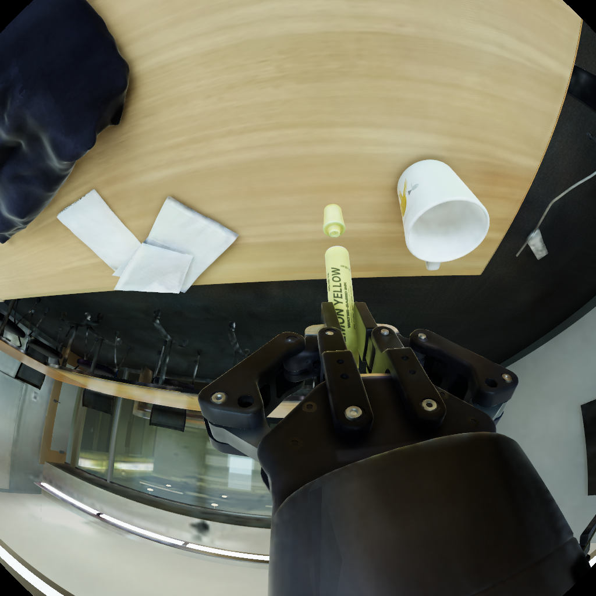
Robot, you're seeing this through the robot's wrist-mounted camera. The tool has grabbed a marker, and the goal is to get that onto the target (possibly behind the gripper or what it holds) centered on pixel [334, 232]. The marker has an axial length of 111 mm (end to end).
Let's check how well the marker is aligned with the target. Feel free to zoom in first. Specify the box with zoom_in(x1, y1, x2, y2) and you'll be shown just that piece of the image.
zoom_in(300, 200, 400, 300)
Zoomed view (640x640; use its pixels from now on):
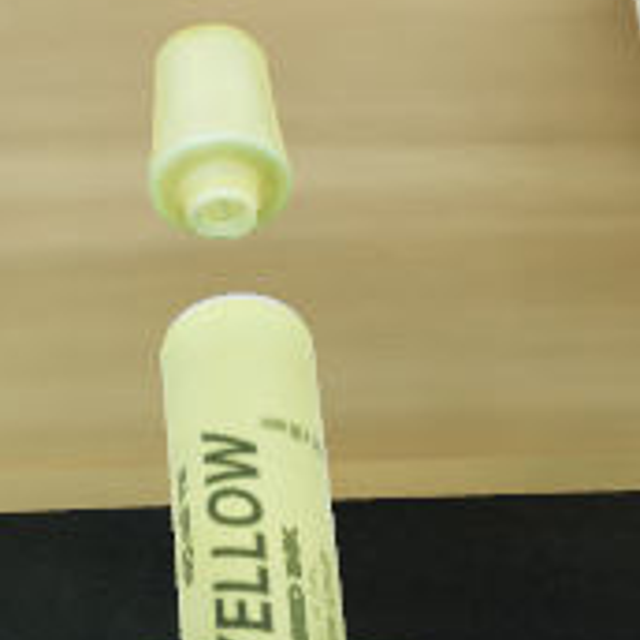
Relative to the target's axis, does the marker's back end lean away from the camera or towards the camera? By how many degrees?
1° towards
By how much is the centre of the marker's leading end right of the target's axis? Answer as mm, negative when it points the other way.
0
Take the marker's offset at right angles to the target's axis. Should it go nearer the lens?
Yes
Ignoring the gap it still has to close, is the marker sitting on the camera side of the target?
No
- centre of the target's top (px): (222, 208)
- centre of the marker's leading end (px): (235, 342)
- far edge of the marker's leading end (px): (239, 391)
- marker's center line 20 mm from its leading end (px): (249, 472)
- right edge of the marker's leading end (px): (310, 336)
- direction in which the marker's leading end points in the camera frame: [0.01, -0.84, 0.55]
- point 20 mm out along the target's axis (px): (230, 325)
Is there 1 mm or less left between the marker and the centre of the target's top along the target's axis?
no
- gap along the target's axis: 21 mm
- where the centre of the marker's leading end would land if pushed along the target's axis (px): (226, 221)
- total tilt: 2°
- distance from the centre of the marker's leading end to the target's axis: 2 mm
